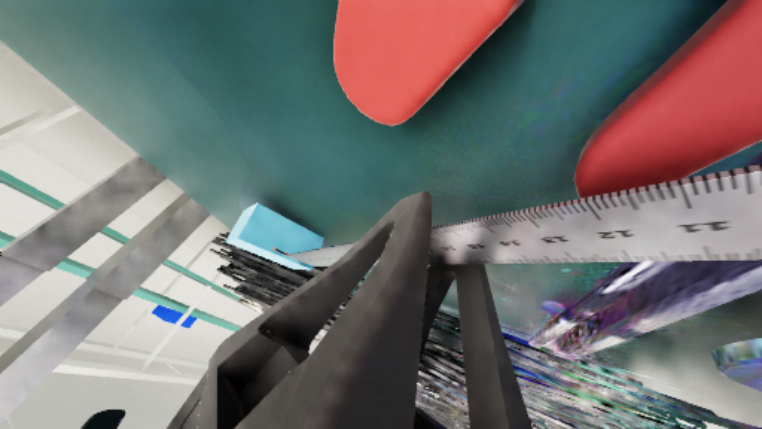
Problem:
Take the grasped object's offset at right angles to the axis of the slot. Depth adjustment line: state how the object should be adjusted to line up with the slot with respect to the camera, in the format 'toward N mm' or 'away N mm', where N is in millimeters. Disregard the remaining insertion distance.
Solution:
toward 8 mm
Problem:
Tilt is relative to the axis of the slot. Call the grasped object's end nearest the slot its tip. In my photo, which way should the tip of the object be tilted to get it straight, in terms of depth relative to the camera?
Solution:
Toward the camera
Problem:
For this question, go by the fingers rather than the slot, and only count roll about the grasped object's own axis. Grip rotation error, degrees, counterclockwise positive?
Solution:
+9°
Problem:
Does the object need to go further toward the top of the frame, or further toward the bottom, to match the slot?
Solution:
Further toward the top
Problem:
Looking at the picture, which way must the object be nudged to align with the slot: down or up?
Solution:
Up
